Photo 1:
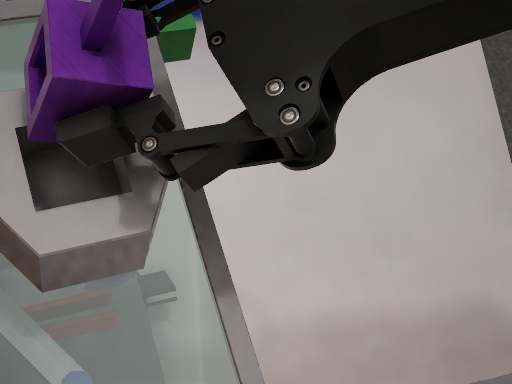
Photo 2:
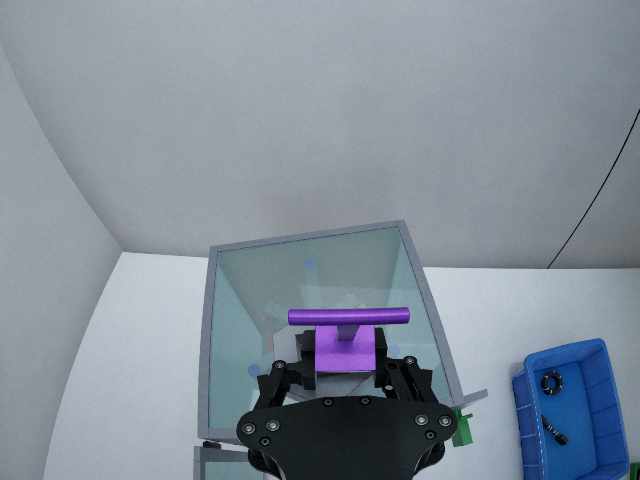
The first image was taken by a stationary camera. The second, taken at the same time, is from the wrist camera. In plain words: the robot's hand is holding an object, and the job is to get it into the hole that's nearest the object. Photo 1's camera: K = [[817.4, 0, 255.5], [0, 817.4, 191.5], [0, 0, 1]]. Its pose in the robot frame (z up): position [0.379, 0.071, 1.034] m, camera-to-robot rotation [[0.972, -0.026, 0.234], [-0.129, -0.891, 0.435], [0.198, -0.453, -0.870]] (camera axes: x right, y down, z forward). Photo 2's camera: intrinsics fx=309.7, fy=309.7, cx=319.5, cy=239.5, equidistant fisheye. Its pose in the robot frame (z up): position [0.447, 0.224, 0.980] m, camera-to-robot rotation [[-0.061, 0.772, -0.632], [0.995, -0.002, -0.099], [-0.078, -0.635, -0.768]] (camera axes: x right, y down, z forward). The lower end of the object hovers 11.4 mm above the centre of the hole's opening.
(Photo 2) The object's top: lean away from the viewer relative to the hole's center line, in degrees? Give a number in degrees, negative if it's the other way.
-14
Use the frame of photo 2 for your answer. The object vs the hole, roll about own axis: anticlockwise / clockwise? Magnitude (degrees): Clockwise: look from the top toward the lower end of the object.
Clockwise, 9°
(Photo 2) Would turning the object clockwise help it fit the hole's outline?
No.
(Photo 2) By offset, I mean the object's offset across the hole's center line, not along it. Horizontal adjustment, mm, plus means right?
-13.5 mm
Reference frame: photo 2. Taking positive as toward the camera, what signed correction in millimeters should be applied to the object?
-2.1 mm
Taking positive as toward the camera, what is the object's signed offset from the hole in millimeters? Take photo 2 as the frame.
+2.1 mm
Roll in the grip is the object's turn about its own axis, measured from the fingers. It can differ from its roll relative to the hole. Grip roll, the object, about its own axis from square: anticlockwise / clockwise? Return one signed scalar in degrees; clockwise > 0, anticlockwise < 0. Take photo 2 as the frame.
1
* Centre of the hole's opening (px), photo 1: (73, 159)
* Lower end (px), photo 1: (72, 106)
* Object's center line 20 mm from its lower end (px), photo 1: (88, 69)
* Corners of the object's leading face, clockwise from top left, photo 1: (23, 63), (112, 74), (120, 148), (27, 141)
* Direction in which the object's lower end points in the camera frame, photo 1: [-0.42, 0.48, 0.77]
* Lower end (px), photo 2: (343, 347)
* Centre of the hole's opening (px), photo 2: (322, 353)
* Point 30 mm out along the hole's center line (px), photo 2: (318, 336)
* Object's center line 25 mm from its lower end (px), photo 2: (344, 343)
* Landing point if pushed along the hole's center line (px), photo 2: (343, 353)
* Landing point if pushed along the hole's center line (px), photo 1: (71, 124)
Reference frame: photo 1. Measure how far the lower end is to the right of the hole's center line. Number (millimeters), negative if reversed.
-0.6
